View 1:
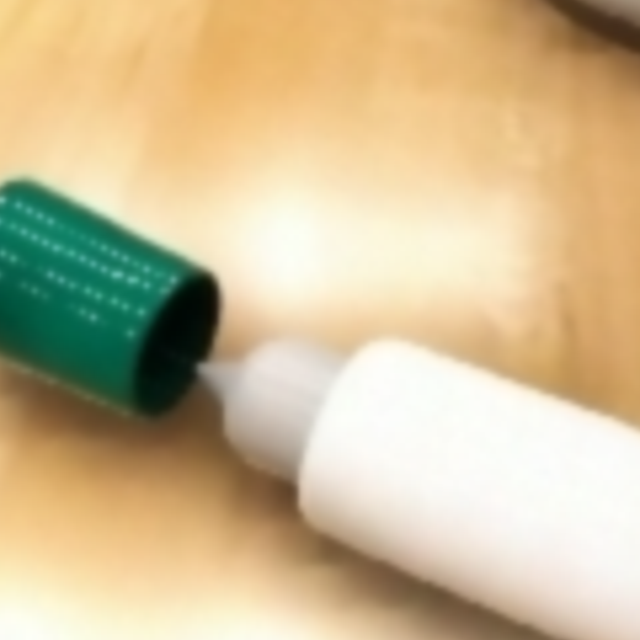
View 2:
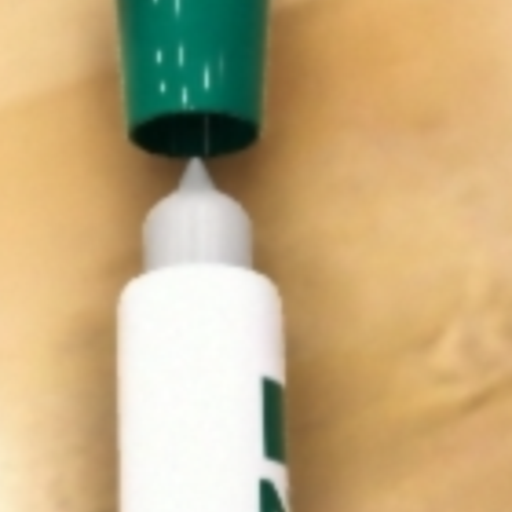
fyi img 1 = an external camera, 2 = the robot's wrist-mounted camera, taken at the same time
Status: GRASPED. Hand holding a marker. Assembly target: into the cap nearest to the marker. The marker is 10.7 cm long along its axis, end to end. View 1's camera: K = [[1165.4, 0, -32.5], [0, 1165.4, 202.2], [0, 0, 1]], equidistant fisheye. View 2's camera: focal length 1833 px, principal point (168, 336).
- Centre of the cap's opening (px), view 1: (178, 346)
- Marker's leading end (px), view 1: (198, 368)
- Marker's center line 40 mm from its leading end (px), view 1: (608, 537)
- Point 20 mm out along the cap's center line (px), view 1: (371, 435)
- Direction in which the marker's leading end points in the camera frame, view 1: [-0.73, -0.28, 0.62]
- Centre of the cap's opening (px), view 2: (194, 135)
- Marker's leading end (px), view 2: (195, 159)
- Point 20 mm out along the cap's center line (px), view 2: (197, 310)
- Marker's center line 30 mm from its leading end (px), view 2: (202, 421)
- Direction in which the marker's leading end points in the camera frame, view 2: [-0.02, -0.95, 0.31]
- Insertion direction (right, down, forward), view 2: [-0.01, -0.96, 0.26]
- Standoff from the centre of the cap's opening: 2.1 mm
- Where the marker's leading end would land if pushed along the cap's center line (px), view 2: (195, 141)
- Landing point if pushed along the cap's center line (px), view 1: (179, 359)

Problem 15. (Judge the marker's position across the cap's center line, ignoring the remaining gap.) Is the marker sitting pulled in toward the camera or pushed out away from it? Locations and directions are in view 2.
Pushed out away from the camera, 1.8 mm.

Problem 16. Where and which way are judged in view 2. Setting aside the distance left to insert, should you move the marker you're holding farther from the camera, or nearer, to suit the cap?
Nearer

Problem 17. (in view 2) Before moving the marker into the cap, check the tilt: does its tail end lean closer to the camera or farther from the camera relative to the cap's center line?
Closer

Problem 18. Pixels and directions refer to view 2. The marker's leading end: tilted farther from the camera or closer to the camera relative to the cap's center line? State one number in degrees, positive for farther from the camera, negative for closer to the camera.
3
